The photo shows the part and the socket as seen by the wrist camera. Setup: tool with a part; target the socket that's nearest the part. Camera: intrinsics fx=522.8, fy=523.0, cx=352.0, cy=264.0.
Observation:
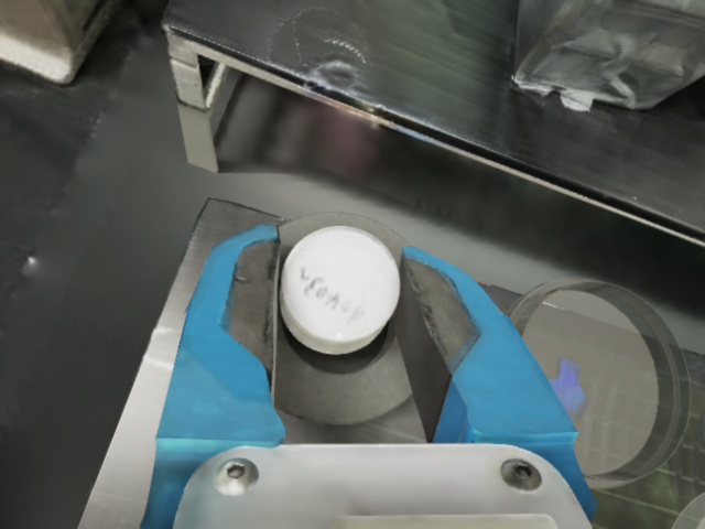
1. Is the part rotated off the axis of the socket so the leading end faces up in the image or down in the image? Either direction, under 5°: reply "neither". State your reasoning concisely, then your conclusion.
Leading end at x=335, y=297
20 mm back along its center line: x=340, y=284
If it were straight, that would be at x=347, y=286
The difference has a component of 1.2 px up in the image
At about 2.98 px/mm, that's 1.2 / 2.98 = 0.4 mm
Its back end leans asin(0.4 / 20) = 1° that way, so its leading end points down in the image
Answer: neither
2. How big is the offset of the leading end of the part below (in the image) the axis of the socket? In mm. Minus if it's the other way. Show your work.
Leading end at x=335, y=297, socket at x=341, y=312
Gap along the axis ≈ 8.8 mm
Pushed straight in, it lands at x=331, y=302
Its miss has a component of 9.7 px up in the image
Scale that way ≈ 2.6 px/mm
Offset = 9.7 / 2.6 = 3.7 mm
Answer: -3.7
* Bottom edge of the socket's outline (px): x=340, y=374
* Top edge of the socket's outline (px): x=341, y=254
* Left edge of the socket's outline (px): x=280, y=310
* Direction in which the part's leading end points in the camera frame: [-0.10, 0.28, 0.96]
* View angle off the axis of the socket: 15°
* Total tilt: 7°
